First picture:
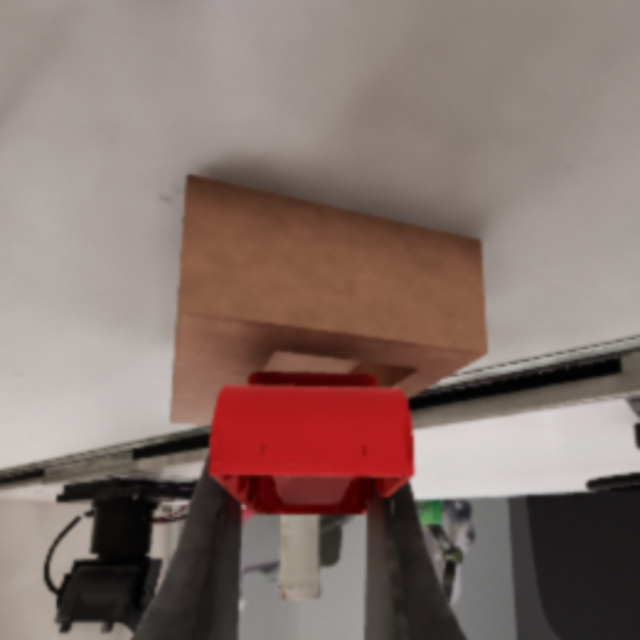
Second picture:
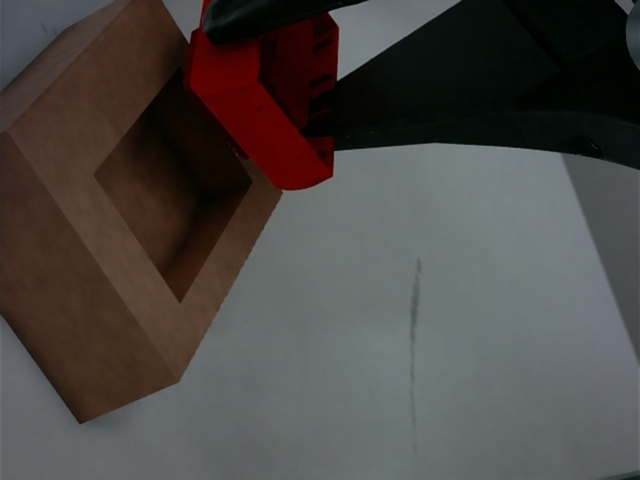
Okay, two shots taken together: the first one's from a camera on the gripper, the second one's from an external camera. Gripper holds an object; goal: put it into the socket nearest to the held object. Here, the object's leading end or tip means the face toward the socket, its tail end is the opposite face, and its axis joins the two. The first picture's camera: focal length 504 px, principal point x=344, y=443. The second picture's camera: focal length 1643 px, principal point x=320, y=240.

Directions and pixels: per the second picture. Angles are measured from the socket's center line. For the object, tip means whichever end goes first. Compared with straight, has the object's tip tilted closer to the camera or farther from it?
Closer to the camera.

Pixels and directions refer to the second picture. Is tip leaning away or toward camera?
toward

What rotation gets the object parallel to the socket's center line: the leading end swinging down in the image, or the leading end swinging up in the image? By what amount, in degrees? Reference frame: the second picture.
up, 1°

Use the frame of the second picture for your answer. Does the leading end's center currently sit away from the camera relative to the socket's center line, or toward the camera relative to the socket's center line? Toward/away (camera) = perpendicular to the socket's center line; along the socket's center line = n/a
away

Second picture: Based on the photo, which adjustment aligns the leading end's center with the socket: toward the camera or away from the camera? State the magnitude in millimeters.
toward, 24.1 mm

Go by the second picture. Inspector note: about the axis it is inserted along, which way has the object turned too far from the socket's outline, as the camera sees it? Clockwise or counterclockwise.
counterclockwise

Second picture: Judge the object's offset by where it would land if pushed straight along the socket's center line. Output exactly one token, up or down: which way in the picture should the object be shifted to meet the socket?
down

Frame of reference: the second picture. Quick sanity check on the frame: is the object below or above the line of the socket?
Above

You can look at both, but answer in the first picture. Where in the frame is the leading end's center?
x=312, y=393

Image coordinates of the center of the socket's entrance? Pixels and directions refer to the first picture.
x=312, y=396

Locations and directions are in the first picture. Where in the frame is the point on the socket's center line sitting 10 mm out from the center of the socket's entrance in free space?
x=311, y=431

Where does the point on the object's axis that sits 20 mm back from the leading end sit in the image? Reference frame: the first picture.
x=311, y=482

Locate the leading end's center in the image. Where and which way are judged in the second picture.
x=218, y=95

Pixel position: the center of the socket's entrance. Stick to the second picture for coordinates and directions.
x=179, y=178

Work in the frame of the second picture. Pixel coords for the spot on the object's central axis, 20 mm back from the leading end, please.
x=286, y=58

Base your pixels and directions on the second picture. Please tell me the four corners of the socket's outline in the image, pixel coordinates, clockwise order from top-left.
x=179, y=66, x=252, y=181, x=180, y=304, x=92, y=174

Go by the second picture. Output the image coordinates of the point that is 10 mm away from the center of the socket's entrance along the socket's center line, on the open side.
x=214, y=161

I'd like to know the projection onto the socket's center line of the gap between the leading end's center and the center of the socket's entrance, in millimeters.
7.1 mm

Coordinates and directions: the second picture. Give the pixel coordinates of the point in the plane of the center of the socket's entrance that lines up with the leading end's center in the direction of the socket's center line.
x=195, y=107

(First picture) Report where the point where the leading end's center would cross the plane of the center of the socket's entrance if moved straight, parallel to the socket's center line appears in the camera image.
x=312, y=363

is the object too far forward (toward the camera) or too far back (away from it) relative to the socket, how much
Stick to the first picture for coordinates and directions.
too far forward, 27.5 mm
